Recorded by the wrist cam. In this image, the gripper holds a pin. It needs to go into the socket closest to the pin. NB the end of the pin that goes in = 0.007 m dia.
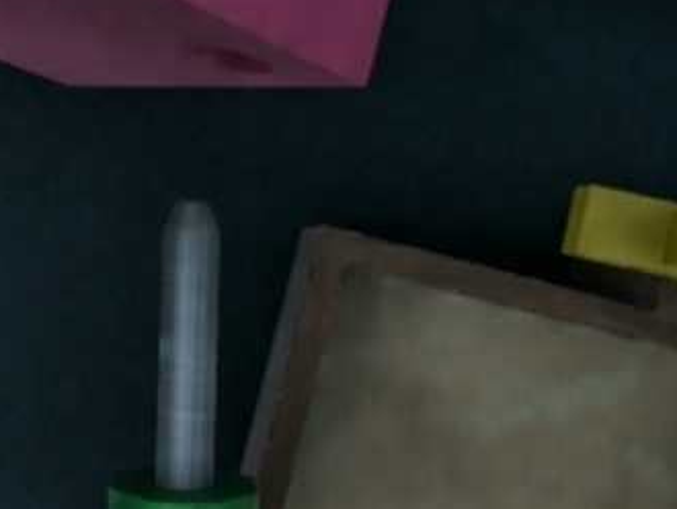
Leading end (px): (192, 201)
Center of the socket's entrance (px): (231, 60)
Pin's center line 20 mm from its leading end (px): (187, 361)
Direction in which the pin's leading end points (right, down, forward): [0.03, -1.00, 0.03]
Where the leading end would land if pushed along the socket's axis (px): (227, 64)
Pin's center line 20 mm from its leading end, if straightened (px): (152, 355)
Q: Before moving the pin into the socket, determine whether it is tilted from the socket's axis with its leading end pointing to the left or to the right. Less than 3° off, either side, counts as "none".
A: Left
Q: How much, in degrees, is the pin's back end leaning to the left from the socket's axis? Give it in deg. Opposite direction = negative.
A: -13
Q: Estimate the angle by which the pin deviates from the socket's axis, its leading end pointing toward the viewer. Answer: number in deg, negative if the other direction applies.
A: -1
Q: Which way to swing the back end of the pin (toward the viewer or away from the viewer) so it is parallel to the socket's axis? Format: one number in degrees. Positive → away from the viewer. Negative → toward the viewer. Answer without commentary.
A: 1
